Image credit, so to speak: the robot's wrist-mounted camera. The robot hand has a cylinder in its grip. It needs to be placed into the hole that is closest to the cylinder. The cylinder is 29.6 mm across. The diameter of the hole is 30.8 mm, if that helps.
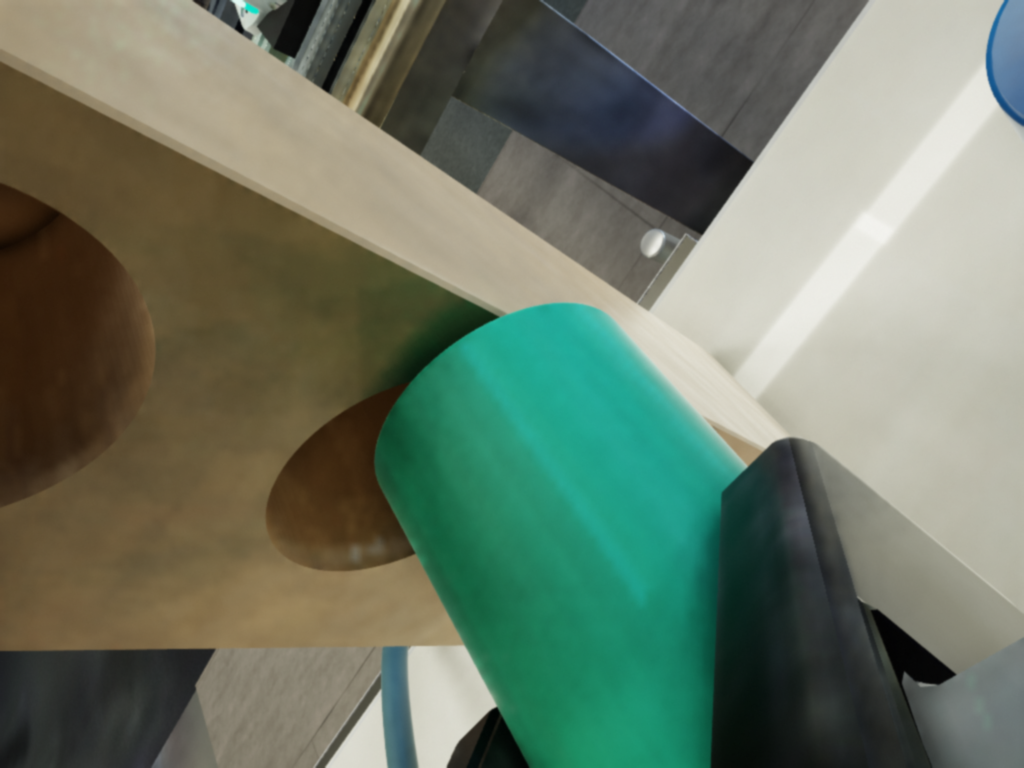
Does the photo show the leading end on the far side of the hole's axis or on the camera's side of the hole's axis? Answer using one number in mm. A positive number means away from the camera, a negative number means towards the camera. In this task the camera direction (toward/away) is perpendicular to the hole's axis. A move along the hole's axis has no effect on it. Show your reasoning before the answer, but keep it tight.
Leading end at [504, 411], hole at [406, 481]
Gap along the axis ≈ 2.9 mm
Pushed straight in, it lands at [492, 393]
Its miss has a component of 31.1 px towards the camera
Scale that way ≈ 5.37 px/mm
Offset = 31.1 / 5.37 = 5.8 mm
So: -5.8
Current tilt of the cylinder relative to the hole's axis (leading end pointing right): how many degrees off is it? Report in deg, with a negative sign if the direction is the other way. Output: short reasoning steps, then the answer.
Leading end at [504, 411]
30 mm back along its center line: [681, 662]
If it were straight, that would be at [674, 661]
The difference has a component of 6.8 px right
At about 12.15 px/mm, that's 6.8 / 12.15 = 0.6 mm
Its rear end leans asin(0.6 / 30) = 1° that way, so its leading end points left
So: -1
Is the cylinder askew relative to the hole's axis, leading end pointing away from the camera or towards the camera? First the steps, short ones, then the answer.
If it were straight, the cylinder would be seen about 55° from end-on
It's seen about 58° from end-on
Its rear end leans 58 - 55 = 3° away from the camera, so its leading end points towards the camera
So: Towards
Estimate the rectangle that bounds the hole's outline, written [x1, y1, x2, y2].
[266, 376, 528, 570]
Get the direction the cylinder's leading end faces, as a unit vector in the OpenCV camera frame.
[-0.49, -0.67, 0.55]
